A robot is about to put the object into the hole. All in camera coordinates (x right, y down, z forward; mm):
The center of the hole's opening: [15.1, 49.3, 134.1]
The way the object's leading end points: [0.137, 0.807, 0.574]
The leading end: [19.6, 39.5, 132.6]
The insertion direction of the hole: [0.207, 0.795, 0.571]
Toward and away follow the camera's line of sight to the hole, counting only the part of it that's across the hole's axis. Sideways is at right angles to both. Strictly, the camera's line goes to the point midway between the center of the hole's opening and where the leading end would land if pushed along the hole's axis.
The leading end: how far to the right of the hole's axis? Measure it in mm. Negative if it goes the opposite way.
6.5

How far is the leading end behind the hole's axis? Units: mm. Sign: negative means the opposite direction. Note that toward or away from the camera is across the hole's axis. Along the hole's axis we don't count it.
3.9

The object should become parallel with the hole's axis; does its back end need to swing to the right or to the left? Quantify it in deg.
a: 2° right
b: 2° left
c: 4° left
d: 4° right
c
